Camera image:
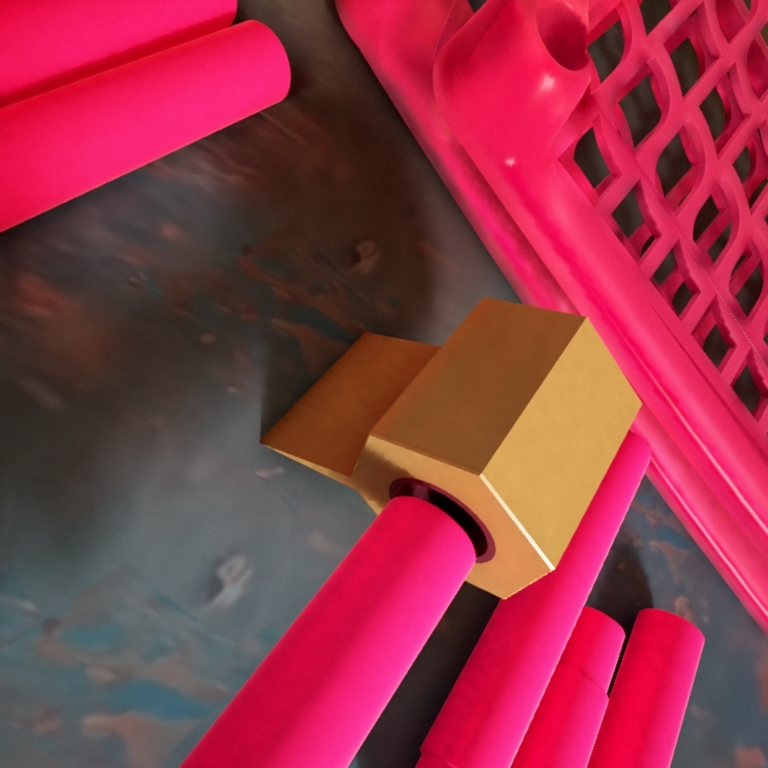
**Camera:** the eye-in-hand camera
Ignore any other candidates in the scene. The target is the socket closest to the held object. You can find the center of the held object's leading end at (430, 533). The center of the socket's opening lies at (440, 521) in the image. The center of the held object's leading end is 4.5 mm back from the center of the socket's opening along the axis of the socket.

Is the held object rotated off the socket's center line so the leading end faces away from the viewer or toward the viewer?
away
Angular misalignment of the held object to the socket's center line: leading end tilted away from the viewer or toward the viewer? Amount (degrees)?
4° away
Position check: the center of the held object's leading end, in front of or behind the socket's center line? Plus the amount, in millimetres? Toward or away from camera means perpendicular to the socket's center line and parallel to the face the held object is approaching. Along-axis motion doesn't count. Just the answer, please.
1 mm in front
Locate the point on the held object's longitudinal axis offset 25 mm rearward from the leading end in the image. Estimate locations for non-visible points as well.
(373, 614)
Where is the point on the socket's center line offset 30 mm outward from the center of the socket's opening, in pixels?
(372, 620)
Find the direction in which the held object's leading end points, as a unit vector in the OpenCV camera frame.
[0.56, -0.59, 0.58]
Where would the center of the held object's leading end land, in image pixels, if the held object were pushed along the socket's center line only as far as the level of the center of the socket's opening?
(439, 519)
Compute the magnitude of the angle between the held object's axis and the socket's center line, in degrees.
4
